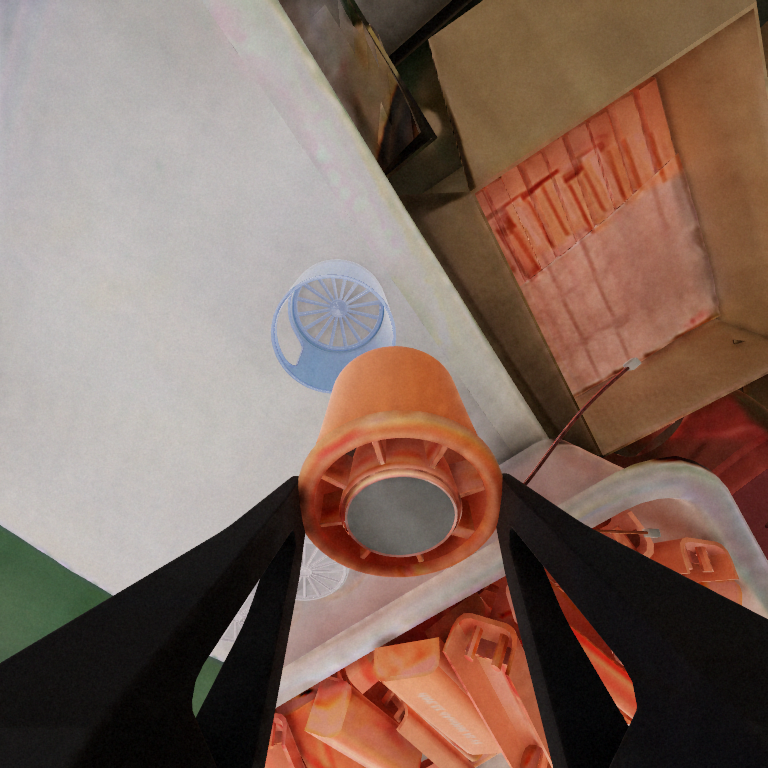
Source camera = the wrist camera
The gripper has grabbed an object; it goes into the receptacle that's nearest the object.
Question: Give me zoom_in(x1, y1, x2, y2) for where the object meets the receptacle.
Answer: zoom_in(270, 230, 630, 590)
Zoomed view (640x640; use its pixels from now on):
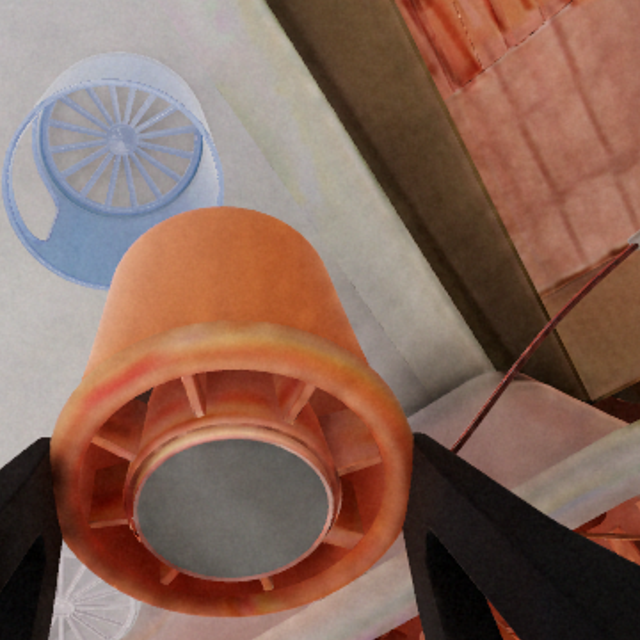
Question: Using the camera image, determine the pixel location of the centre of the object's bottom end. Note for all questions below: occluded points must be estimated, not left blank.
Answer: (220, 308)
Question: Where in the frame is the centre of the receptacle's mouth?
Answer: (114, 192)
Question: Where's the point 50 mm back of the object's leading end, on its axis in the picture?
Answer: (230, 470)
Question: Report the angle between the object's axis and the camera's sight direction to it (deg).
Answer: 31°
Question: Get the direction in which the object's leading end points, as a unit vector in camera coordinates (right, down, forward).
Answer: [-0.01, -0.47, 0.88]
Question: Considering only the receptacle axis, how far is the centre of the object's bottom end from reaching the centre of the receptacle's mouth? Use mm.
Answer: 34 mm
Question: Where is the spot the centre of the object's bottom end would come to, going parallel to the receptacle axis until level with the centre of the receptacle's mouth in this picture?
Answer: (209, 248)
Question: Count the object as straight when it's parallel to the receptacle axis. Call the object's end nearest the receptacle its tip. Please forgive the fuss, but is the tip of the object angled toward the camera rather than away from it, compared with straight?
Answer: Yes
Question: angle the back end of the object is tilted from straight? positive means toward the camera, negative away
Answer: -3°
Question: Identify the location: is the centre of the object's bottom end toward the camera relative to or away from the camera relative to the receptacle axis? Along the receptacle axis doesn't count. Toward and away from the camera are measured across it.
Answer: away
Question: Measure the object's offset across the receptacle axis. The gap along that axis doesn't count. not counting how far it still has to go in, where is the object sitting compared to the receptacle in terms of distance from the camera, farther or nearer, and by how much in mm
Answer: farther, 16 mm
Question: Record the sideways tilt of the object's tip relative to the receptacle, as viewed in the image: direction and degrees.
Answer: Right, 3°
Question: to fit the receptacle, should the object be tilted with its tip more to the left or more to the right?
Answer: left
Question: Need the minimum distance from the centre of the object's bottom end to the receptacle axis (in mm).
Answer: 29 mm
